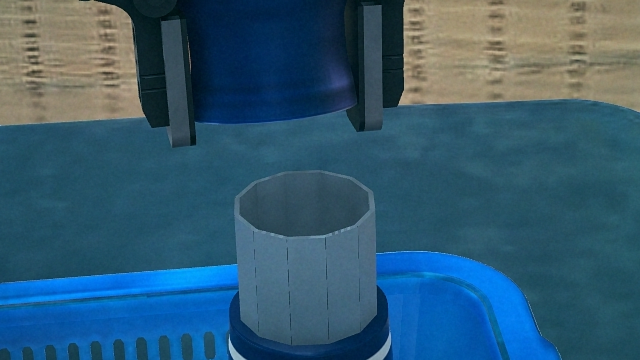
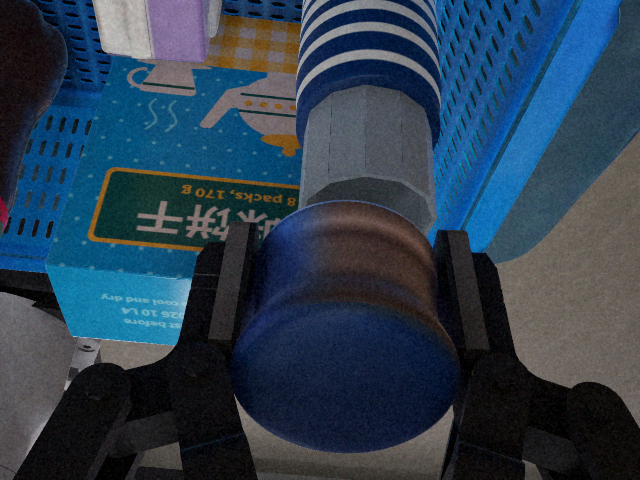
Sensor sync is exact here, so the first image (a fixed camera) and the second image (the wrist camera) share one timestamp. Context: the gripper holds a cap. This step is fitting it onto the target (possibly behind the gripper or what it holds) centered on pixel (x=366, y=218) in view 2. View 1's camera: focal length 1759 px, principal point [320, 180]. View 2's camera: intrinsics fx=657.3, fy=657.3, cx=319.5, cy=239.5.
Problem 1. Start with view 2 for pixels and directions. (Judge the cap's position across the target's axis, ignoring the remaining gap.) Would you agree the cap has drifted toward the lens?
Yes

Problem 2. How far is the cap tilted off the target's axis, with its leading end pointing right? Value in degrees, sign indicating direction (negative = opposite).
-0.9

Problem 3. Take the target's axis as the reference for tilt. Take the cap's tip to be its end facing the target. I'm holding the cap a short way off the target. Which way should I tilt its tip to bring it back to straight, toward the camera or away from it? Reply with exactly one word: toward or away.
toward

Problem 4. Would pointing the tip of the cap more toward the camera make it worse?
No
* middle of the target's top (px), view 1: [304, 203]
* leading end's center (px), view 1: [273, 109]
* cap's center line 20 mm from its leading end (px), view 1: [267, 38]
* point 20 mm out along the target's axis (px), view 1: [302, 140]
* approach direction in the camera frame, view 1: [0.03, 0.88, 0.47]
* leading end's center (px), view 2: [345, 275]
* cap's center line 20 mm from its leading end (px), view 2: [344, 330]
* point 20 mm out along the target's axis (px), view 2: [366, 276]
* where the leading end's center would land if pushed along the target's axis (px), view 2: [348, 197]
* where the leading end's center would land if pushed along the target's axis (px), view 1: [277, 190]

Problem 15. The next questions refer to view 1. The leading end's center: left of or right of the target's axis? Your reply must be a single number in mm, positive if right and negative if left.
-7

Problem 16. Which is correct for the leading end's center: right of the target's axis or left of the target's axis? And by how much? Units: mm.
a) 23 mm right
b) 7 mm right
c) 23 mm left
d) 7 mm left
d

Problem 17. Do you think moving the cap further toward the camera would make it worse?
No

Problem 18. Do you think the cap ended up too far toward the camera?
No
